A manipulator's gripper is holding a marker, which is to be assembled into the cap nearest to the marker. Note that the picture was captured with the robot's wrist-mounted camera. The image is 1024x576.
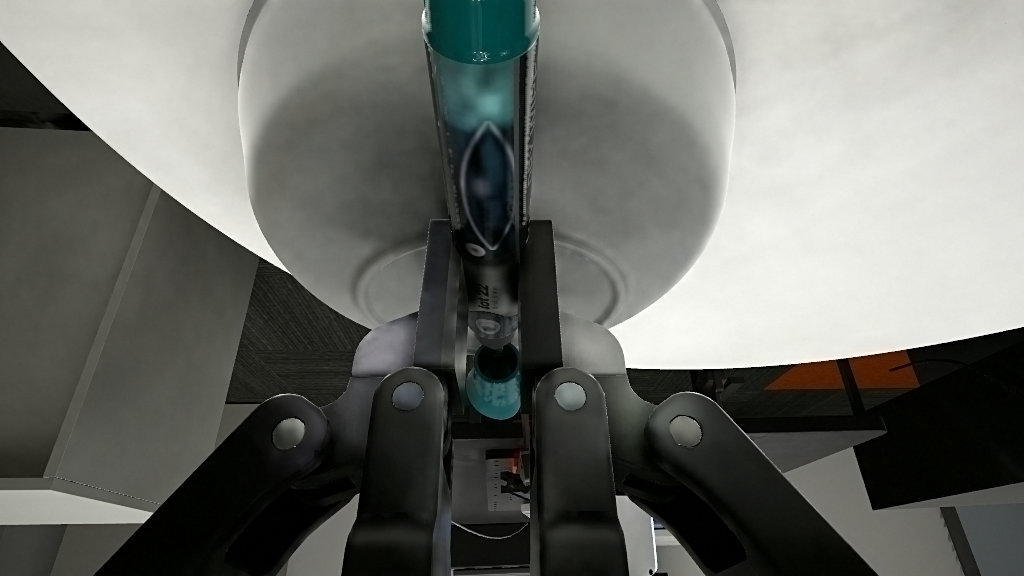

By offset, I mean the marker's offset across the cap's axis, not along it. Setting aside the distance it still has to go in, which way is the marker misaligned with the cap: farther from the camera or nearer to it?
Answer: Nearer

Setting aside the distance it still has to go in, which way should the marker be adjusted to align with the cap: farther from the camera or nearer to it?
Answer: Farther
